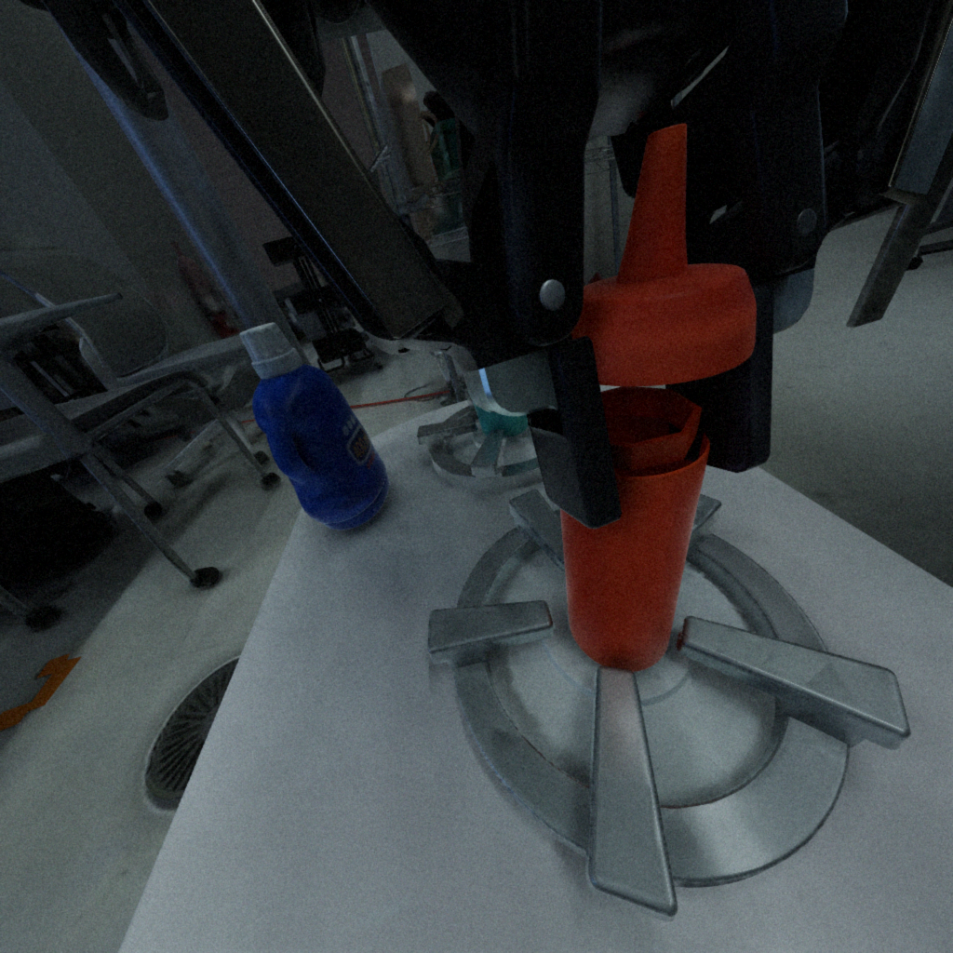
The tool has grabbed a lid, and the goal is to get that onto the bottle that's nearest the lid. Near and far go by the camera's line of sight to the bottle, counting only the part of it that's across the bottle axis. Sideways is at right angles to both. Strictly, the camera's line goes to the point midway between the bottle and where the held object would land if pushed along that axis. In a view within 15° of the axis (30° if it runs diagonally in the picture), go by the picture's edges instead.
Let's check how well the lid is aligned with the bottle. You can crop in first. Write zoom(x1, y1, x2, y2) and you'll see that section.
zoom(470, 120, 950, 600)
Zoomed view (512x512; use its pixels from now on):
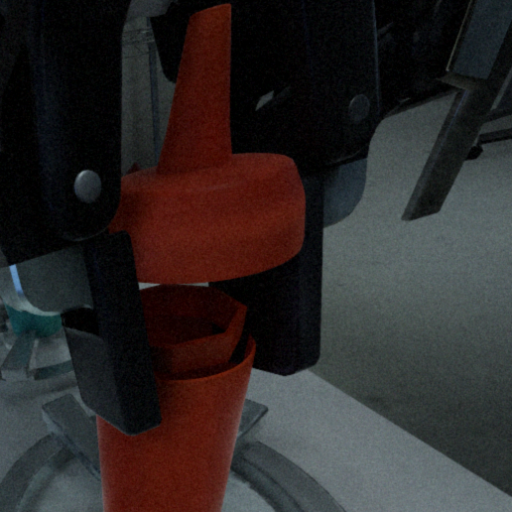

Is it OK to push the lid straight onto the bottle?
Yes. It's lined up and straight, so guide it straight on.
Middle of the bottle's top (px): [169, 311]
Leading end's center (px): [183, 248]
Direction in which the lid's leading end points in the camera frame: [0.20, 0.78, 0.59]
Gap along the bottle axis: 14.6 mm
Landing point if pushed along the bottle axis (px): [178, 315]
